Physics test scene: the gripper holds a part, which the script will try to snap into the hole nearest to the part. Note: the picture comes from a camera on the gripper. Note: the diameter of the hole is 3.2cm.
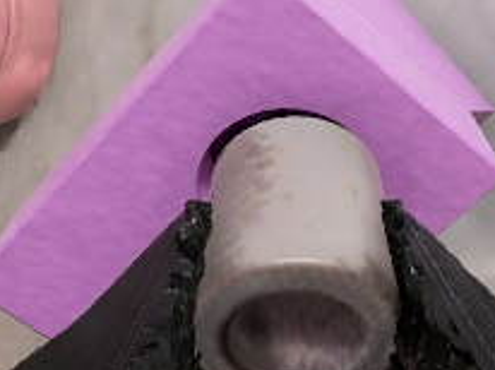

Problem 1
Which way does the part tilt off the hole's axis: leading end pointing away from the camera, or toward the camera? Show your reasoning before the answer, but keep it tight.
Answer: Leading end at (295, 182)
20 mm back along its center line: (296, 280)
If it were straight, that would be at (297, 262)
The difference has a component of 19.7 px away from the camera
At about 6.02 px/mm, that's 19.7 / 6.02 = 3.3 mm
Its rear end leans asin(3.3 / 20) = 9° that way, so its leading end points toward the camera
So: Toward
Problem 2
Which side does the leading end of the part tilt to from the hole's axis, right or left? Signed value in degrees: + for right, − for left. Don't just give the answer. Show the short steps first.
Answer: Leading end at (295, 182)
20 mm back along its center line: (296, 280)
If it were straight, that would be at (297, 262)
The difference has a component of 0.2 px left
At about 7.29 px/mm, that's 0.2 / 7.29 = 0.0 mm
Its rear end leans asin(0.0 / 20) = 0° that way
So: 0
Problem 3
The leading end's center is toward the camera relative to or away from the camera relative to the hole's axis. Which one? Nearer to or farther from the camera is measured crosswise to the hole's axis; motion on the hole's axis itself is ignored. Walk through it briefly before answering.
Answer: Leading end at (295, 182), hole at (286, 190)
Gap along the axis ≈ 5.9 mm
Pushed straight in, it lands at (295, 164)
Its miss has a component of 26.2 px toward the camera
Scale that way ≈ 4.97 px/mm
Offset = 26.2 / 4.97 = 5.3 mm
So: Toward
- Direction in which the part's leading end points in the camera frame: [-0.01, -0.48, 0.88]
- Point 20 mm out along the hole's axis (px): (285, 265)
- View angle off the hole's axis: 33°
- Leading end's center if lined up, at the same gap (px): (286, 209)
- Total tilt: 9°
